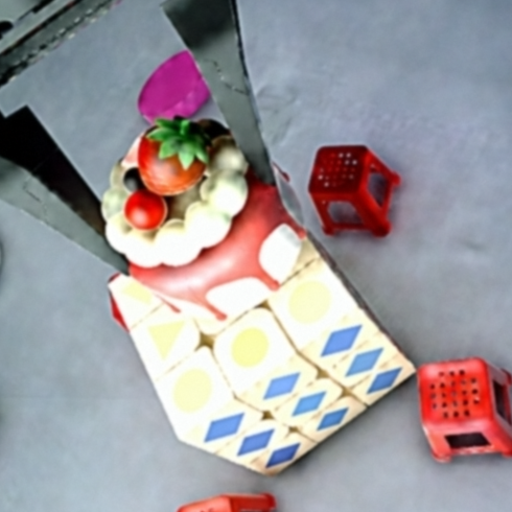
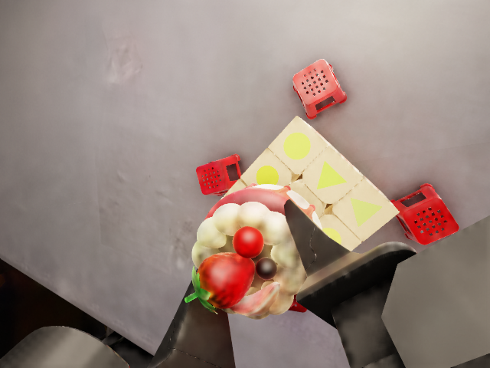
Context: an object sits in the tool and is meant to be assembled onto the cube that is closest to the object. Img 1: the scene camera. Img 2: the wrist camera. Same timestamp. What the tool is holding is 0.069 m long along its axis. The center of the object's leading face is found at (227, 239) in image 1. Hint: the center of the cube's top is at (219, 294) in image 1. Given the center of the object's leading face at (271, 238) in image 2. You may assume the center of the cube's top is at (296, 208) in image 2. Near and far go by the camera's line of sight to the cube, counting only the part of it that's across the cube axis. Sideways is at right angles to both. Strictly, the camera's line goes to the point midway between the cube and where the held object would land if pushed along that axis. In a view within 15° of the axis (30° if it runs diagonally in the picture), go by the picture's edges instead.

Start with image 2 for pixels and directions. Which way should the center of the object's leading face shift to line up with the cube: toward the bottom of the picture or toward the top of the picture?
up
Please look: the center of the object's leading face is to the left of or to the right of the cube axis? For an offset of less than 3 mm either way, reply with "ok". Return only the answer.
left
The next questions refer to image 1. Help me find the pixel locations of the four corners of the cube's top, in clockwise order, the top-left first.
(105, 284), (255, 164), (358, 306), (178, 441)
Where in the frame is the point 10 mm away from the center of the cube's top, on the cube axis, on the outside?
(208, 285)
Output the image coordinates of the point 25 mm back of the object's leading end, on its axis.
(195, 210)
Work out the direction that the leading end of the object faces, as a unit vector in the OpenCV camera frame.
[0.44, 0.40, 0.80]
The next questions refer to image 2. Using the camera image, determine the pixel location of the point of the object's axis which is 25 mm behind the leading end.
(259, 251)
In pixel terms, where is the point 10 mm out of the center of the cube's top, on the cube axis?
(294, 210)
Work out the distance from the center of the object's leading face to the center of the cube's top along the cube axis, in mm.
23.3 mm
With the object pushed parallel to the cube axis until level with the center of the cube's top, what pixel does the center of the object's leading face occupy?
(279, 228)
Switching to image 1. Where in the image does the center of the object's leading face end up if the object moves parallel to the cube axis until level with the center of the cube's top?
(252, 263)
